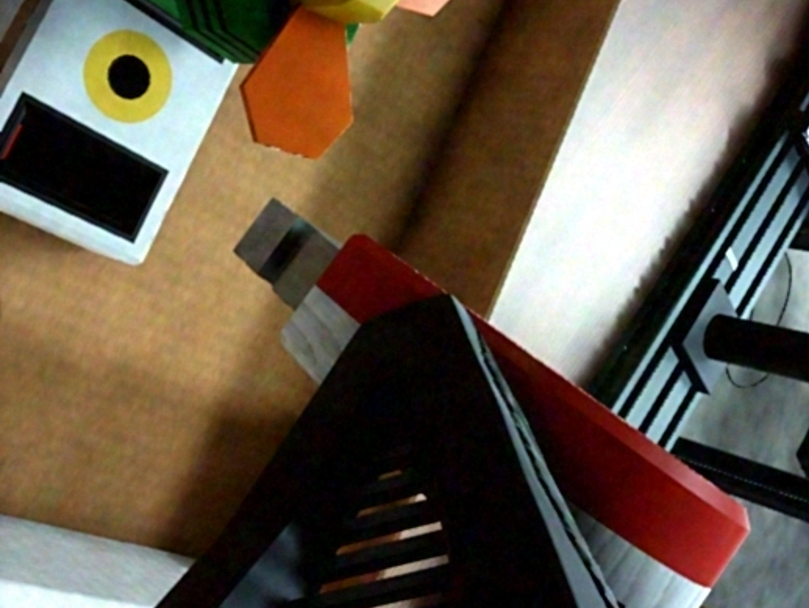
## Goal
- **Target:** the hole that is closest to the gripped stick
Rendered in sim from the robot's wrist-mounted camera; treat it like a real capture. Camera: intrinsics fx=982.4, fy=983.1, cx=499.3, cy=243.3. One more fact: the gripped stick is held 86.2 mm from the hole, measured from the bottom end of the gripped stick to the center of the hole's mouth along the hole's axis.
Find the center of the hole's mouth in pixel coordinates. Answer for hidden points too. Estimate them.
[80, 171]
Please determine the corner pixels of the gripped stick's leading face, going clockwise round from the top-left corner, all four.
[268, 194], [383, 273], [349, 321], [229, 247]
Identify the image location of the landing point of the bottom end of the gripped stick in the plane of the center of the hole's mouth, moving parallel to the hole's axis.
[120, 211]
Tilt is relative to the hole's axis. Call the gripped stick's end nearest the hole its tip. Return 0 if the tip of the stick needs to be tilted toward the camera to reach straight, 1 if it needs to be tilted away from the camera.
0
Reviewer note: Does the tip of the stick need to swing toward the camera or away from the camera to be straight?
The tip needs to swing 6° toward the camera.
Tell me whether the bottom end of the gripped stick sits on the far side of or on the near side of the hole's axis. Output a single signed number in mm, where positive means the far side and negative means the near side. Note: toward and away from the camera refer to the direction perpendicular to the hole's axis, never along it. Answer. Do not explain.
13
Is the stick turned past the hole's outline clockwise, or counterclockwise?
clockwise
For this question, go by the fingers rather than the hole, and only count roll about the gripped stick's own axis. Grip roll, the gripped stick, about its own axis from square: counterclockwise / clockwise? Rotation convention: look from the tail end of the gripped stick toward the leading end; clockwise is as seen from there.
counterclockwise
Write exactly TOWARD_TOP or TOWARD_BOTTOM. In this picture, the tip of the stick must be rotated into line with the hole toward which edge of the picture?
TOWARD_BOTTOM
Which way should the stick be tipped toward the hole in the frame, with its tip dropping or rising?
dropping
